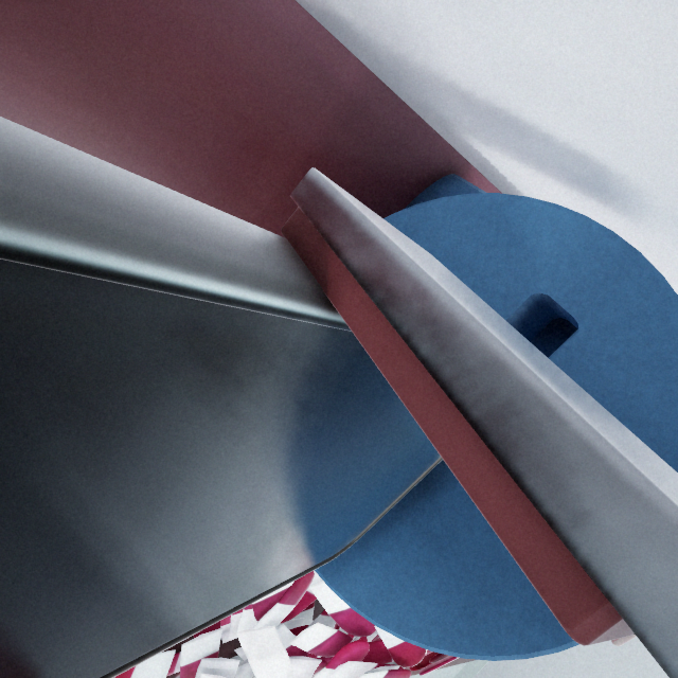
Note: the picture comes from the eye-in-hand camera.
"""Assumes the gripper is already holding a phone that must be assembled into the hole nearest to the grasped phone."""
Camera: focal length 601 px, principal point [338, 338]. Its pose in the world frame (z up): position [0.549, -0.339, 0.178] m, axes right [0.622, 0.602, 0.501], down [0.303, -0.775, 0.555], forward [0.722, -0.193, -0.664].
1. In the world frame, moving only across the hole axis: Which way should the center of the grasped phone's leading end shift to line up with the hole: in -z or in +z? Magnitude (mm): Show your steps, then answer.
Move down in the image ≈ -10.3 mm, along [0.17, -0.76, 0.63]
Move away from the camera ≈ -7.4 mm, along [-0.20, -0.65, -0.73]
z: -10.3 × 0.63 + -7.4 × -0.73 = -1.1 mm
Answer: -z, 1.1 mm

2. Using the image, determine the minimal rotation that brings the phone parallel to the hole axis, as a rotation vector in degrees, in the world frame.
[-1, -3, -2]

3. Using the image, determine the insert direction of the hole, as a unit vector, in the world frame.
[0.96, 0.00, -0.27]

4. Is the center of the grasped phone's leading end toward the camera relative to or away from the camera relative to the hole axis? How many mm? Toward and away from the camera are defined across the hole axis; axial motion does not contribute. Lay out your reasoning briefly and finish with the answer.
Leading end at [421, 449], hole at [450, 412]
Gap along the axis ≈ 3.0 mm
Pushed straight in, it lands at [425, 449]
Its miss has a component of 25.5 px away from the camera
Scale that way ≈ 3.44 px/mm
Offset = 25.5 / 3.44 = 7.4 mm
Answer: Away, 7.4 mm

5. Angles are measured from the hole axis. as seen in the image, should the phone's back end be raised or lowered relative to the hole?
it should be raised.

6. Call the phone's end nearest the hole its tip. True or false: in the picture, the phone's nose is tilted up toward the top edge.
True

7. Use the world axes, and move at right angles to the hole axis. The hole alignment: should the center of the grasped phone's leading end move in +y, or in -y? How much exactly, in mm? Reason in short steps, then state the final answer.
Move down in the image ≈ -10.3 mm, along [0.17, -0.76, 0.63]
Move away from the camera ≈ -7.4 mm, along [-0.20, -0.65, -0.73]
y: -10.3 × -0.76 + -7.4 × -0.65 = 12.6 mm
Answer: +y, 12.6 mm

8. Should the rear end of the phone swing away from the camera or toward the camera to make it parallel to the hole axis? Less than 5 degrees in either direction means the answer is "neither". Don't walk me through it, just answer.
neither

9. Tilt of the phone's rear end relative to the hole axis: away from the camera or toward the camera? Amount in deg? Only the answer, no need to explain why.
Toward, 1 degree

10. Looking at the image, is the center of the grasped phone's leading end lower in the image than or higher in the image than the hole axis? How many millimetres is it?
Lower, 10.3 mm

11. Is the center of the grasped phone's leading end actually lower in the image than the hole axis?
Yes
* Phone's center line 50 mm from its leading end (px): [339, 469]
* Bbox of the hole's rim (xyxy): [338, 287, 582, 529]
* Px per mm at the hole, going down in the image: 3.6
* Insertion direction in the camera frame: [0.47, 0.14, 0.87]
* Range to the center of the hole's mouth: 17.1 cm
